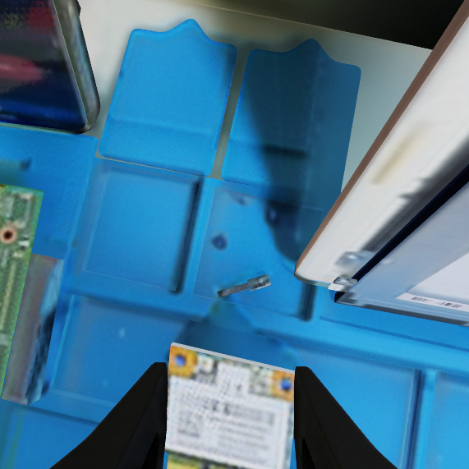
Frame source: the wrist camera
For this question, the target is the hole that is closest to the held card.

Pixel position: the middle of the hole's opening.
(231,381)
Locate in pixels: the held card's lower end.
(227,414)
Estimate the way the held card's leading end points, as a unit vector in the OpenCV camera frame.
[0.06, 0.09, 0.99]
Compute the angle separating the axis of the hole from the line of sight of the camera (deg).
12°
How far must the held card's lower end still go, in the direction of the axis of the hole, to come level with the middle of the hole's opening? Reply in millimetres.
Hard to tell from nearly end-on: roughly 24 to 40 mm. A look from the side would settle it.
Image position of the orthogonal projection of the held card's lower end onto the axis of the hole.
(230,406)
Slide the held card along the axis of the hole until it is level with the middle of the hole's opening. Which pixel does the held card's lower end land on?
(229,388)
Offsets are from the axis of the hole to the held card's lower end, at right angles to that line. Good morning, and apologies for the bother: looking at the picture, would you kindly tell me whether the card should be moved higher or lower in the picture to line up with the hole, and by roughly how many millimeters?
Higher, by 2.0 mm
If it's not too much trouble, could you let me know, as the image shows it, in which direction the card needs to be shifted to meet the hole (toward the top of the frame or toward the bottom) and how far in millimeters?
Toward the top of the frame, 2.0 mm
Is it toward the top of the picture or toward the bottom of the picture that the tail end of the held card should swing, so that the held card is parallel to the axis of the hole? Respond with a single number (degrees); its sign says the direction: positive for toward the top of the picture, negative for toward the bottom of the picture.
4
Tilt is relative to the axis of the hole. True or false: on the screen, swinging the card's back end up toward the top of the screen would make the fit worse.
False
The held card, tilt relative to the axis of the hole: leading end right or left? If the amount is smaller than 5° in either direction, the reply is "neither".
neither
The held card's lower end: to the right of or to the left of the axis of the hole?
left
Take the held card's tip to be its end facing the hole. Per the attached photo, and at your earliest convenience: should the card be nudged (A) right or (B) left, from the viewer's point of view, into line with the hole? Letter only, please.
A
